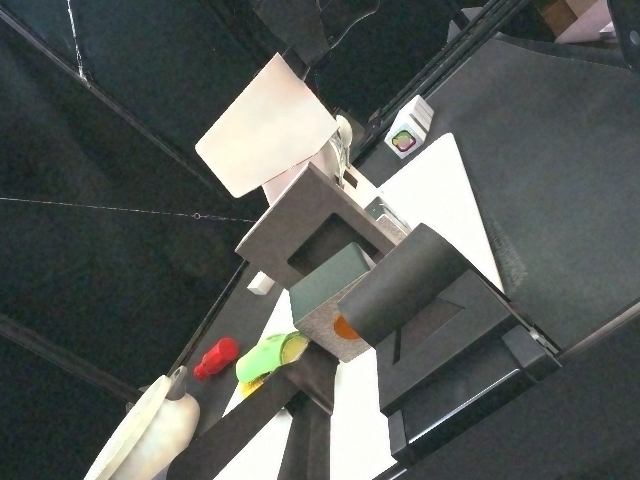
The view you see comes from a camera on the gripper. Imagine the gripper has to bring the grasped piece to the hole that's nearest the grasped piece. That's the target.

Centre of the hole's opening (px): (335, 259)
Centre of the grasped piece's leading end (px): (343, 286)
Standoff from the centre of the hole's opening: 26 mm
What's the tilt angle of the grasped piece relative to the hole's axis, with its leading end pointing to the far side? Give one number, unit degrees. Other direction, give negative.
-11
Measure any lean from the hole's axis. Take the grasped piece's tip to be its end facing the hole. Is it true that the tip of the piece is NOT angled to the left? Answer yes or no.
no
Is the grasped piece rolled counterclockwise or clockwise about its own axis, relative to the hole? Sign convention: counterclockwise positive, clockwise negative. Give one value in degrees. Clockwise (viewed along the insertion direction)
-9
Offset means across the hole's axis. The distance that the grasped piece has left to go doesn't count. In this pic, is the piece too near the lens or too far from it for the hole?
Too far
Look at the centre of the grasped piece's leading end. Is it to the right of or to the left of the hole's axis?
Right
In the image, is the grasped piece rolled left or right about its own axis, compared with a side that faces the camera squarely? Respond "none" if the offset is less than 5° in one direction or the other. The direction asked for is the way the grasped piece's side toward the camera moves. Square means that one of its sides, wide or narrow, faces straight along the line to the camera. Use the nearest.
Left
